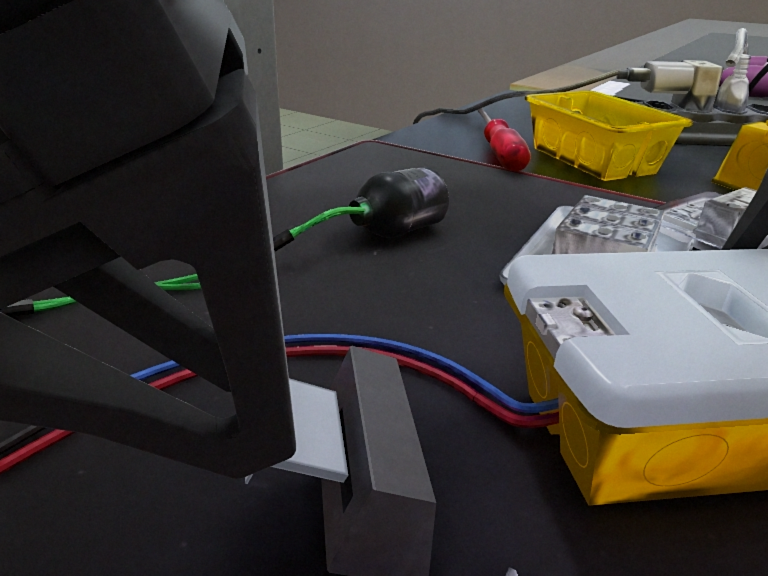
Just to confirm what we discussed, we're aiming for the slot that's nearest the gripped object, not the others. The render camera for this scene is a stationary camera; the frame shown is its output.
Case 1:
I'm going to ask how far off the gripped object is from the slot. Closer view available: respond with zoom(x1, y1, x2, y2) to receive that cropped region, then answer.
zoom(200, 316, 460, 576)
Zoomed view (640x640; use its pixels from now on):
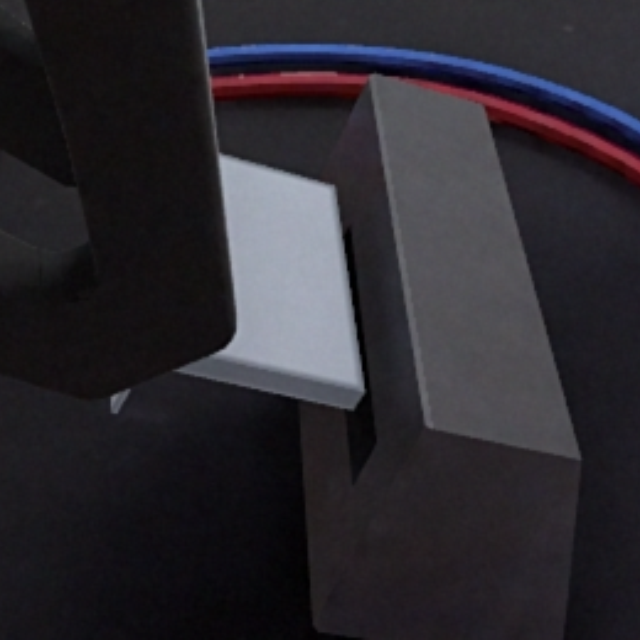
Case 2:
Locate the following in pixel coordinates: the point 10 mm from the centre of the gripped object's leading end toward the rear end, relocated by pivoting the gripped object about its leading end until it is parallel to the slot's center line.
(246, 266)
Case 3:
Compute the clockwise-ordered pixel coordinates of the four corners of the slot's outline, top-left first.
(350, 223), (377, 442), (352, 487), (330, 263)
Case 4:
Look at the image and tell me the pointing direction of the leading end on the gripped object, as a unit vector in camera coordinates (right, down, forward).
[0.87, 0.32, 0.38]
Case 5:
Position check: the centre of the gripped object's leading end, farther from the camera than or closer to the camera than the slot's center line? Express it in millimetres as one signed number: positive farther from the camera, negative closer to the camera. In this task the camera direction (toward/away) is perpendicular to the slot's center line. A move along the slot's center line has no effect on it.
-5.6
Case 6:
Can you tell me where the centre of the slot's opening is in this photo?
(351, 344)
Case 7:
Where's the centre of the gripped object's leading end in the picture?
(343, 289)
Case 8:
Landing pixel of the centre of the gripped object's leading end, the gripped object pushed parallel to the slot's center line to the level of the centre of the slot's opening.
(380, 298)
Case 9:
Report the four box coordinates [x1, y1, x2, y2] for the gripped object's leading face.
[324, 186, 365, 410]
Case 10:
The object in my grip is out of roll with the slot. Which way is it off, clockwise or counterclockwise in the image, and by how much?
Clockwise, by 2.7°.
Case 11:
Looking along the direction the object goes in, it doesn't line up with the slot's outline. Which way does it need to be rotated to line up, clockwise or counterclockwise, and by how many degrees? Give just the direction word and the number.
counterclockwise 2.7
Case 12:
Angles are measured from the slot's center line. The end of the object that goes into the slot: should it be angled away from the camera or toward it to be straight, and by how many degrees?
Toward the camera, 4.8°
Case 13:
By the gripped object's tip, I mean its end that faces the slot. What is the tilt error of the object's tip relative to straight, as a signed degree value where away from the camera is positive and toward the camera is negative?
+4.8°
